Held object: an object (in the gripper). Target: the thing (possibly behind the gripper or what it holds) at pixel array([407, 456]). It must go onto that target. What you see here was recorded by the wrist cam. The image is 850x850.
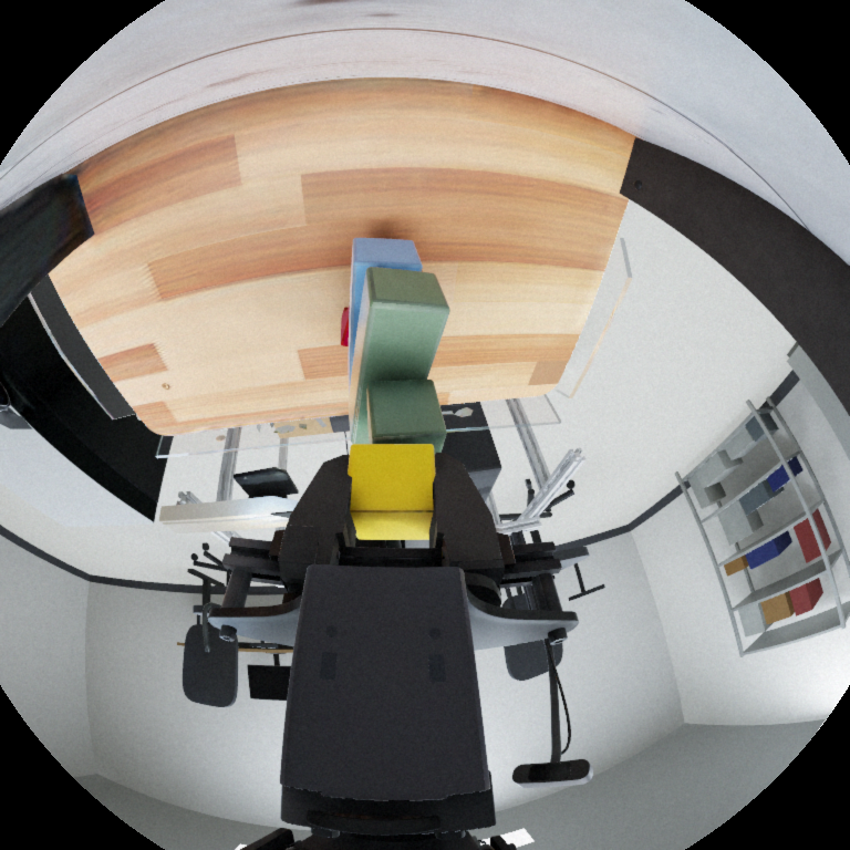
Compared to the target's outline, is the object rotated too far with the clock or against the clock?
against
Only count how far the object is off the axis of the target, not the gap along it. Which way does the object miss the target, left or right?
left
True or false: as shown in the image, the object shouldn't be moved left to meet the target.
True
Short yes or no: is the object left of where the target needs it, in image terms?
Yes
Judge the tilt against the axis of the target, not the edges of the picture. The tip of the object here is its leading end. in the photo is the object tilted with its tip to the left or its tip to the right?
right
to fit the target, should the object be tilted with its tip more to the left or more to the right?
left
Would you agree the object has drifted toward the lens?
Yes
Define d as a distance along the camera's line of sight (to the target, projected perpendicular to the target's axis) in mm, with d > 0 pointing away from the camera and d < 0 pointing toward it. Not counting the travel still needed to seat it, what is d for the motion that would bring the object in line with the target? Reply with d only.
4
